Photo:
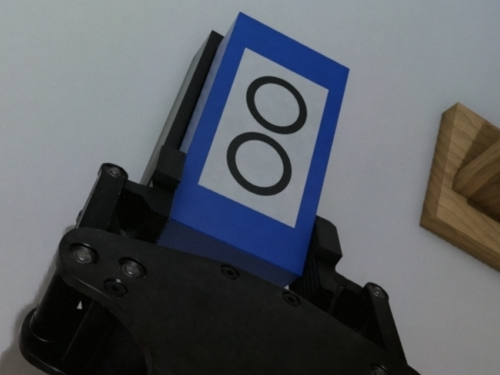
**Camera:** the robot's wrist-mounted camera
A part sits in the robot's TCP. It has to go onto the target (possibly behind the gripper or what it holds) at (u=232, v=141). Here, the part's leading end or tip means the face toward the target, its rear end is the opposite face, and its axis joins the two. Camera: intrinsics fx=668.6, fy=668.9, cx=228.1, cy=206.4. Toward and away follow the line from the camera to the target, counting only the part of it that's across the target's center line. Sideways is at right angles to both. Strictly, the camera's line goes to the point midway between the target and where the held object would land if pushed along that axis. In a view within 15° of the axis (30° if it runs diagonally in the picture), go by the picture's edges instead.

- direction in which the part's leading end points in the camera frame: [-0.37, 0.40, 0.84]
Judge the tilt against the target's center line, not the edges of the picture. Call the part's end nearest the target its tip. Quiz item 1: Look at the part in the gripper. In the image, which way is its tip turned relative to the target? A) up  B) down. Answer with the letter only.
B
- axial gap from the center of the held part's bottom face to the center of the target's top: 7 mm
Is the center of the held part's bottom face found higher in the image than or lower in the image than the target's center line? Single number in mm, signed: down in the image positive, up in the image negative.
8
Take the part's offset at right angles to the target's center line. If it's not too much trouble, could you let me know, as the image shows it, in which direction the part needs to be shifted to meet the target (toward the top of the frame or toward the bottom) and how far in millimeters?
Toward the top of the frame, 8 mm
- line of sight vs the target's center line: 37°
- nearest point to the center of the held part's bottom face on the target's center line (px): (241, 132)
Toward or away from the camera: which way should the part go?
Away from the camera
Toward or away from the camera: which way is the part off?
Toward the camera
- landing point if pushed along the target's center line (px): (234, 170)
